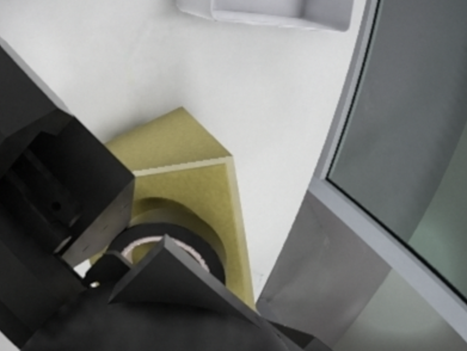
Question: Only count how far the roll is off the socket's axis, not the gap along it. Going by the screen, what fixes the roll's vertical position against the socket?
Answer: Bring it higher

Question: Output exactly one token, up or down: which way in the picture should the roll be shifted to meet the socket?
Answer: up

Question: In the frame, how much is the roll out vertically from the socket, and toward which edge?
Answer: 2.5 mm, toward the bottom edge

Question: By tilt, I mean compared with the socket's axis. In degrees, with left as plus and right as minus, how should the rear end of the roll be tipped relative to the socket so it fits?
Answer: +6°

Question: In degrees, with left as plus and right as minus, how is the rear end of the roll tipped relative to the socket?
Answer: -6°

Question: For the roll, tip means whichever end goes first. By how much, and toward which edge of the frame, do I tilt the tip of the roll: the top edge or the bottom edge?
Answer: 2° toward the bottom edge

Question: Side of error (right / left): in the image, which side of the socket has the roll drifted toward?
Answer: Right

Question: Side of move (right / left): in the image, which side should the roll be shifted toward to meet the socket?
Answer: Left

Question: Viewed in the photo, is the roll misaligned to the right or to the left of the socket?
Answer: Right
